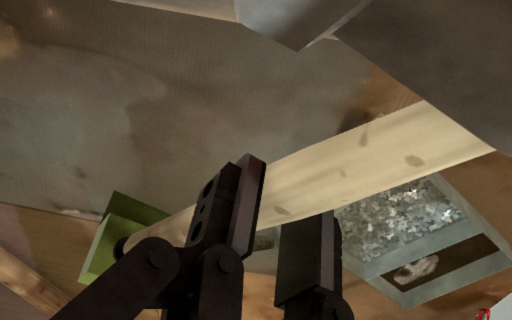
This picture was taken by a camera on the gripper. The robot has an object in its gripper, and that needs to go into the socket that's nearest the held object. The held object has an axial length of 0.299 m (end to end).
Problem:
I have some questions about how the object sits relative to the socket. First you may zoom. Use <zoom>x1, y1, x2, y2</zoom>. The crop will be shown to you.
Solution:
<zoom>70, 200, 170, 300</zoom>
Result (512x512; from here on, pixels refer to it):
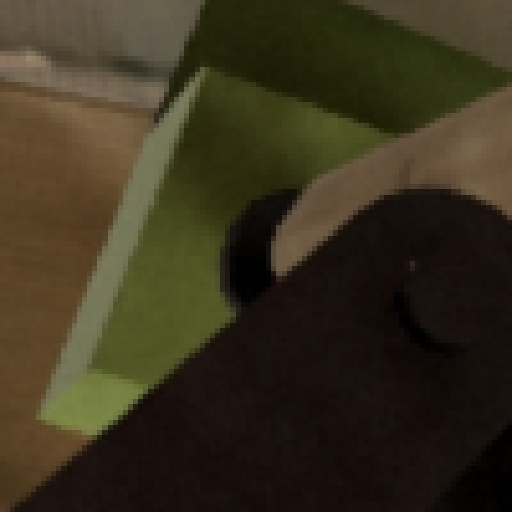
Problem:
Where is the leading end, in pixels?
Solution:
(330, 256)
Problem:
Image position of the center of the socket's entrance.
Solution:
(315, 271)
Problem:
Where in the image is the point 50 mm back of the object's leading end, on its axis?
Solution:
(438, 212)
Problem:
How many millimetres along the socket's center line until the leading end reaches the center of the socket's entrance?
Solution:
2.0 mm
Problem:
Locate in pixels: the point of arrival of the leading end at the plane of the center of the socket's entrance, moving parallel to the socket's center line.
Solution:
(326, 259)
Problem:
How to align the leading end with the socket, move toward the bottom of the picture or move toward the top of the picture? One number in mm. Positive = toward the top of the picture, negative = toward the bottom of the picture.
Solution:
-1.8
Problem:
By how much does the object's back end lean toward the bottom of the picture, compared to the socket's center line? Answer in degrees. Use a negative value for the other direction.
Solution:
6.6
